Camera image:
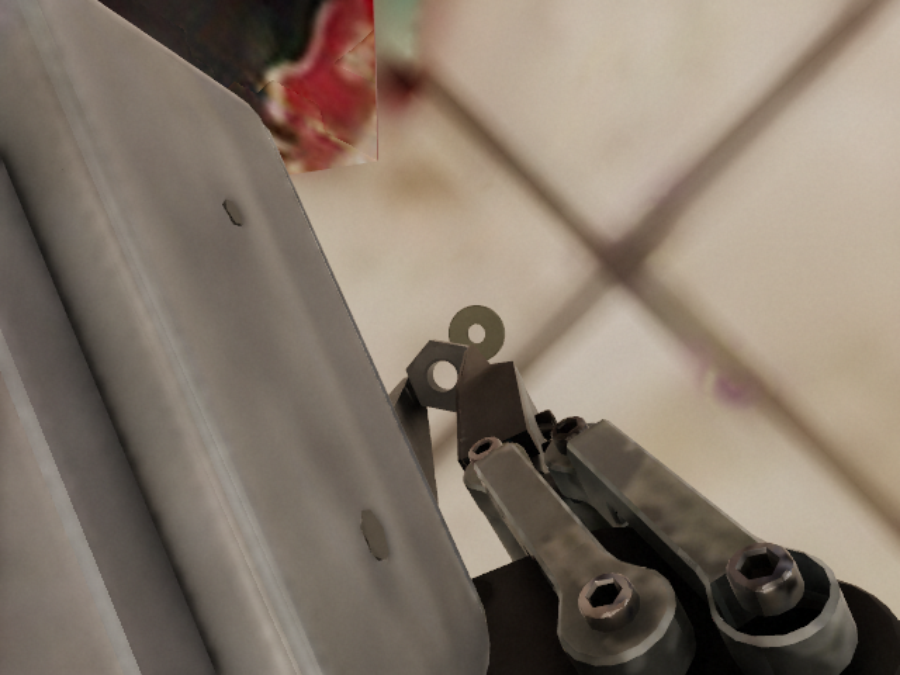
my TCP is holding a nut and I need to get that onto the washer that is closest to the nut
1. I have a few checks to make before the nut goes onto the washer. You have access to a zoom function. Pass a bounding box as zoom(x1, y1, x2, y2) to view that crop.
zoom(370, 260, 540, 430)
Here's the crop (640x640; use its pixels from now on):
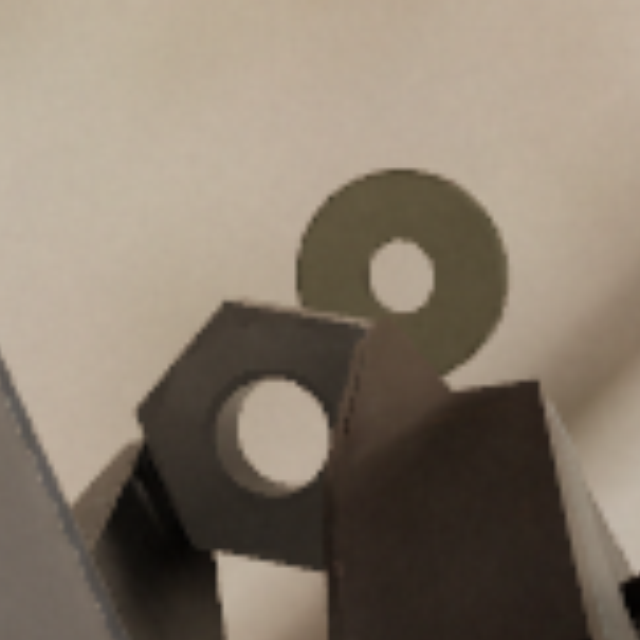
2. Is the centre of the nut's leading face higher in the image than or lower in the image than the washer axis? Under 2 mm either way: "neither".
Lower
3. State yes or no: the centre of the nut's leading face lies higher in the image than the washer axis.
No
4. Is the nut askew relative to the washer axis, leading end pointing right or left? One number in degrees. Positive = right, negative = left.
-6
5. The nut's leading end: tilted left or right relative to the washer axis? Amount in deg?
Left, 6°
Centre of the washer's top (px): (397, 277)
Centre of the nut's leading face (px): (294, 428)
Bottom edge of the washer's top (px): (397, 385)
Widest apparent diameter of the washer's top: 217 px
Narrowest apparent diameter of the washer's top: 207 px
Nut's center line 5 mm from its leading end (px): (279, 433)
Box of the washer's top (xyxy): [294, 169, 503, 384]
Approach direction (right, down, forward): [0.28, -0.06, 0.96]
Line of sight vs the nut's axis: 11°
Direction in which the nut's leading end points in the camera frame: [0.17, -0.02, 0.98]
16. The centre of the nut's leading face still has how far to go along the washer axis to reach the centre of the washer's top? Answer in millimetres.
Hard to tell when looking along the axis: roughly 24 to 46 mm. A look from the side would help.
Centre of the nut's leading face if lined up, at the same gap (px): (260, 309)
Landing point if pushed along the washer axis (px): (426, 377)
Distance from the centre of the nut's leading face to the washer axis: 7.7 mm
